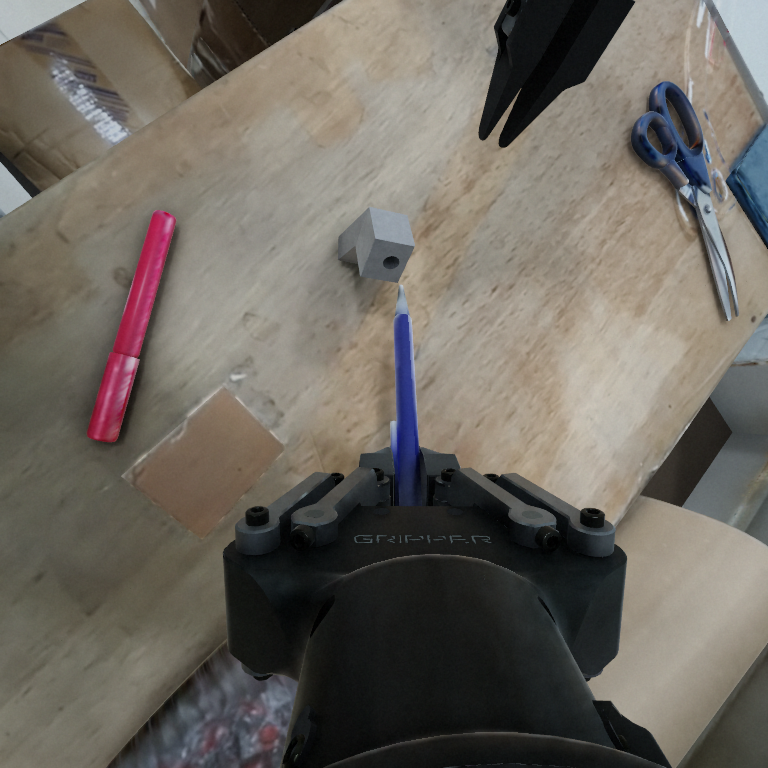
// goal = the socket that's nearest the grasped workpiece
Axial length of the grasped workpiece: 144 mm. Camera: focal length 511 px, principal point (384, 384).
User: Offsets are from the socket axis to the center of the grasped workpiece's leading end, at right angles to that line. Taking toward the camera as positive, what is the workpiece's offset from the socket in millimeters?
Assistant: 5 mm
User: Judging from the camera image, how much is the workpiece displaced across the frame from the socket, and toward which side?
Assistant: 3 mm toward the right
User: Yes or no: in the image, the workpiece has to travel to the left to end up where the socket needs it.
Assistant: Yes
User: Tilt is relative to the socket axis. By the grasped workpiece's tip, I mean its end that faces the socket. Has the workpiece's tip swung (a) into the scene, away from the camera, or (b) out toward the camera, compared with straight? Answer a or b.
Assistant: b
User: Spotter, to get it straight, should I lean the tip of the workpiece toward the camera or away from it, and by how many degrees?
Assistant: Away from the camera, 2°
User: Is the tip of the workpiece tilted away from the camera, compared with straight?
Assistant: No
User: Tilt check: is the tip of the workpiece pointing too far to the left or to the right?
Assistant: right
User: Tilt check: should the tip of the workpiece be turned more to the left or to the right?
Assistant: left
